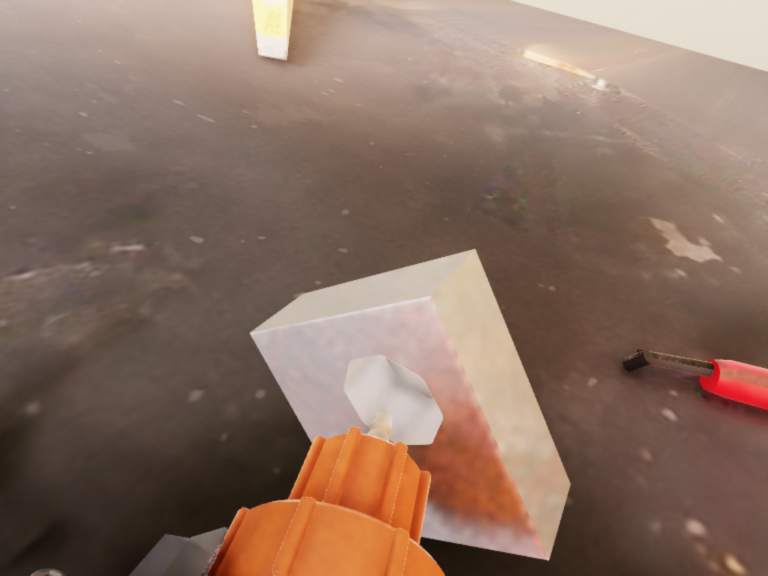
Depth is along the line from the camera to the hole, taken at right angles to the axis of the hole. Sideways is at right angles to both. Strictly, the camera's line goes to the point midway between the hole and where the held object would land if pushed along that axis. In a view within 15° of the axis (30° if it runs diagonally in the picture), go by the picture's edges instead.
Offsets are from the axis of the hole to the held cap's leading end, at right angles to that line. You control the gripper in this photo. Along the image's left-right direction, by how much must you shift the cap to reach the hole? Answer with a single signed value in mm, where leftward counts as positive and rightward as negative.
+1.5 mm
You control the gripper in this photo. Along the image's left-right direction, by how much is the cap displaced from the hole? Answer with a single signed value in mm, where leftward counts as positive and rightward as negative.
-1.5 mm
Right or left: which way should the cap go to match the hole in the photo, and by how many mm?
Left, 1.5 mm
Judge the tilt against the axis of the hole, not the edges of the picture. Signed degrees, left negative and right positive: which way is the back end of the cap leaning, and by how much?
+17°
